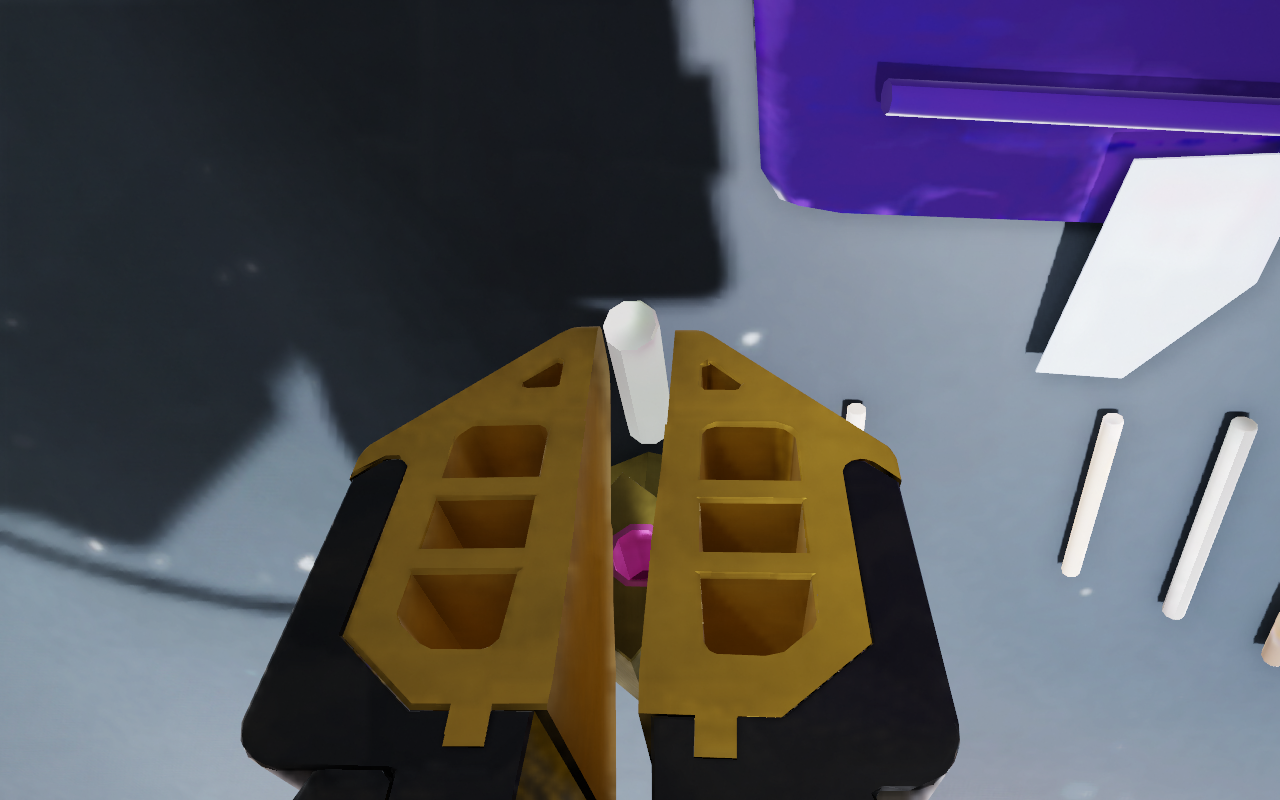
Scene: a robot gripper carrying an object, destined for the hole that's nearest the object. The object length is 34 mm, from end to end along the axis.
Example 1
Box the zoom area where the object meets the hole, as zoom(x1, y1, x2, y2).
zoom(420, 340, 860, 780)
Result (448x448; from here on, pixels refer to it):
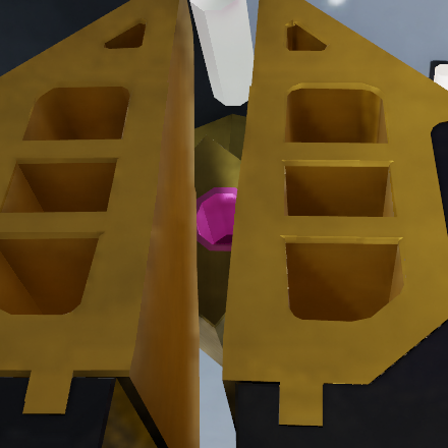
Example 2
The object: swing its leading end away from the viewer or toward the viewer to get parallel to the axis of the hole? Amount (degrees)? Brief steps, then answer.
Leading end at (234, 84)
20 mm back along its center line: (223, 30)
If it were straight, that would be at (221, 15)
The difference has a component of 15.1 px toward the viewer
At about 6.6 px/mm, that's 15.1 / 6.6 = 2.3 mm
Its tail end leans asin(2.3 / 20) = 7° that way, so its leading end points away from the viewer
So: toward, 7°
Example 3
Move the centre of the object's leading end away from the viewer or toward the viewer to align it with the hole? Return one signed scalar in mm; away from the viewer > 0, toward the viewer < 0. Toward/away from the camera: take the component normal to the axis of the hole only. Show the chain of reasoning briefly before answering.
Leading end at (234, 84), hole at (222, 218)
Gap along the axis ≈ 27.1 mm
Pushed straight in, it lands at (247, 158)
Its miss has a component of 53.7 px away from the viewer
Scale that way ≈ 5.61 px/mm
Offset = 53.7 / 5.61 = 9.6 mm
So: -9.6
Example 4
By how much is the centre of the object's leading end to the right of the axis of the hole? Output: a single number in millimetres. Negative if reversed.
6.2
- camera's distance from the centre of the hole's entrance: 18.4 cm
